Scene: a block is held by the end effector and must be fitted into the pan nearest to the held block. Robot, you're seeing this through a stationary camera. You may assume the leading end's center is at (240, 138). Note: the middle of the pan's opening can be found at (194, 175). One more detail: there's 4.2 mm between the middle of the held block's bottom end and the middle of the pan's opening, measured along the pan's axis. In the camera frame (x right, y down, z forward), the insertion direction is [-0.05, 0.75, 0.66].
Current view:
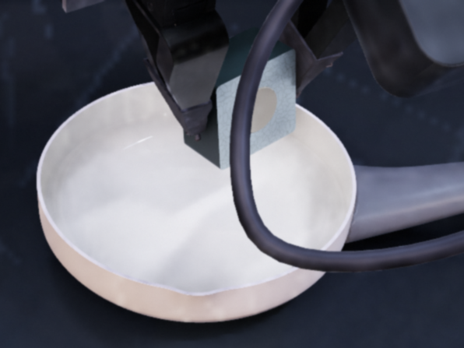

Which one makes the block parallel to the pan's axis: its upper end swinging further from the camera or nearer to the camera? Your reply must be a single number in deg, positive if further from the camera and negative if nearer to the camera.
-2
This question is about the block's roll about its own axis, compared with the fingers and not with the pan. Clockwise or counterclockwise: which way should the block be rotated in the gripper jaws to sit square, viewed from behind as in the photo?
Clockwise
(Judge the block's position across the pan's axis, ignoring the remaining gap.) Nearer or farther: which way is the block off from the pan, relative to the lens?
Farther
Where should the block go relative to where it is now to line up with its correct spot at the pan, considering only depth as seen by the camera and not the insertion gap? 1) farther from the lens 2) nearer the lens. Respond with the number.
2
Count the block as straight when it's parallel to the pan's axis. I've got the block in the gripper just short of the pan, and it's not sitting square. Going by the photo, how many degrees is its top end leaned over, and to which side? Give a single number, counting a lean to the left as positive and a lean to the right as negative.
5°
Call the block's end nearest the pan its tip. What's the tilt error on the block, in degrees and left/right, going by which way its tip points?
5° right
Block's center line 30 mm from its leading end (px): (237, 71)
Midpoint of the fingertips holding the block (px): (238, 112)
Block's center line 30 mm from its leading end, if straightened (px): (245, 72)
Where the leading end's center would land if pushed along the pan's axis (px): (239, 146)
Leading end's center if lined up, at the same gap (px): (194, 166)
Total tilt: 6°
